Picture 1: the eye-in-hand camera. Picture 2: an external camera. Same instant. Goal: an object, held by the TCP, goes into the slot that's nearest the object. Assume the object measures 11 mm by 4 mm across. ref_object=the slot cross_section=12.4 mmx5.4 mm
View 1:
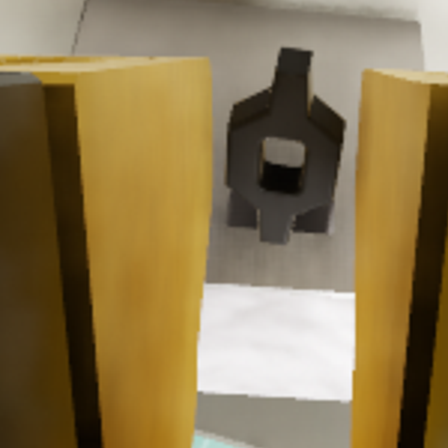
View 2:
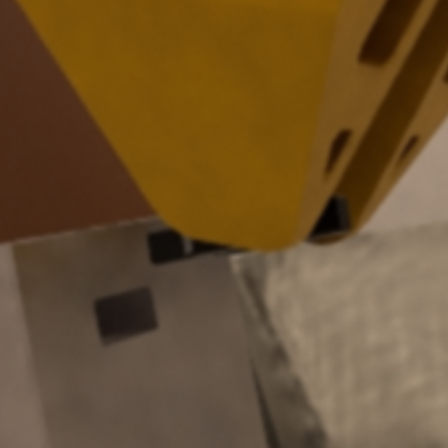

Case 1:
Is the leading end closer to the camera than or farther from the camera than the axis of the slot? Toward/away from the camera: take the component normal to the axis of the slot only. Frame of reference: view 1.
closer
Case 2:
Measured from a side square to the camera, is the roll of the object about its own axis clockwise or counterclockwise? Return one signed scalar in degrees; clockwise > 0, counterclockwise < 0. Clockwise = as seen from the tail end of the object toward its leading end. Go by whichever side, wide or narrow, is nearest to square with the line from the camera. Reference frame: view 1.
3
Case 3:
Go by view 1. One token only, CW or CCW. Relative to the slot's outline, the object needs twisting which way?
CCW
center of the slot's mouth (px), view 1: (280, 212)
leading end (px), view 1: (275, 231)
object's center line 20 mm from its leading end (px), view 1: (290, 93)
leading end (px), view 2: (155, 248)
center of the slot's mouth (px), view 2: (127, 315)
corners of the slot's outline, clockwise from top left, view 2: (92, 300), (150, 285), (158, 328), (102, 347)
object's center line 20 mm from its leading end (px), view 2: (310, 219)
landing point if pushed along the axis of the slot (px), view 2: (119, 255)
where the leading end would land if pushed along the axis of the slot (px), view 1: (271, 261)
